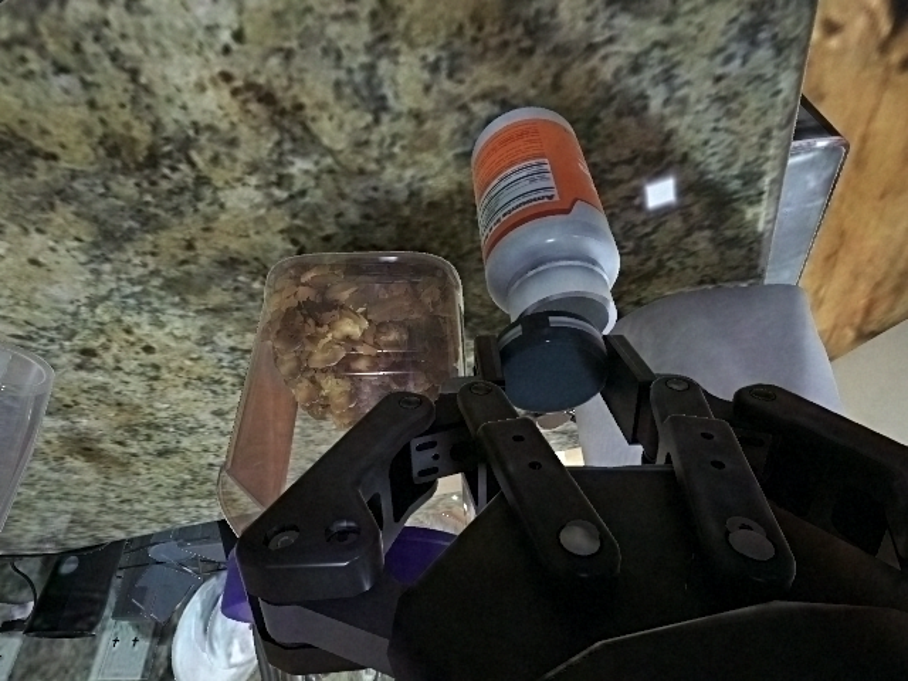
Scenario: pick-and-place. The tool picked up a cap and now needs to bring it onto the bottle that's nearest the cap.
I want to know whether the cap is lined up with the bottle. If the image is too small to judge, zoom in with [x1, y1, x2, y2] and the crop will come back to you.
[400, 250, 630, 480]
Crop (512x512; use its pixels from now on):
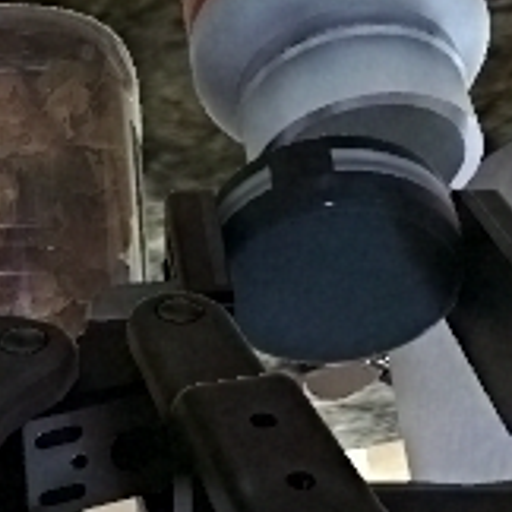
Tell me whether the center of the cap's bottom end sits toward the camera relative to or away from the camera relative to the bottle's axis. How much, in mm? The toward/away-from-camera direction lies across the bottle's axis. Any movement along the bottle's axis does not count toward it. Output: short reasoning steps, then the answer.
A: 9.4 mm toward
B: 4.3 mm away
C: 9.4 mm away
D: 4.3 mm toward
Leading end at [325, 224], bottle at [365, 169]
Gap along the axis ≈ 5.8 mm
Pushed straight on, it lands at [319, 195]
Its miss has a component of 15.7 px away from the camera
Scale that way ≈ 3.63 px/mm
Offset = 15.7 / 3.63 = 4.3 mm
Answer: B
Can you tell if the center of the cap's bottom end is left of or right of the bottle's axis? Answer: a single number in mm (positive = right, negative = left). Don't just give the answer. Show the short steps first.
Leading end at [325, 224], bottle at [365, 169]
Gap along the axis ≈ 5.8 mm
Pushed straight on, it lands at [319, 195]
Its miss has a component of 50.5 px left
Scale that way ≈ 6.37 px/mm
Offset = 50.5 / 6.37 = 7.9 mm
Answer: -7.9
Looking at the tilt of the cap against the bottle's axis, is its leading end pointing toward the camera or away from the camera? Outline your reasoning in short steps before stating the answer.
If it were straight, the cap would be seen about 56° from end-on
It's seen about 47° from end-on
Its rear end leans 56 - 47 = 9° toward the camera, so its leading end points away from the camera
Answer: Away
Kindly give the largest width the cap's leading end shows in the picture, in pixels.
248 px
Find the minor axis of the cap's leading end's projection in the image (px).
167 px
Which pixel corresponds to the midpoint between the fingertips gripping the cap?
[326, 242]
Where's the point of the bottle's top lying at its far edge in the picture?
[377, 230]
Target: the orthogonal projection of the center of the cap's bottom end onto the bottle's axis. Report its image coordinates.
[372, 198]
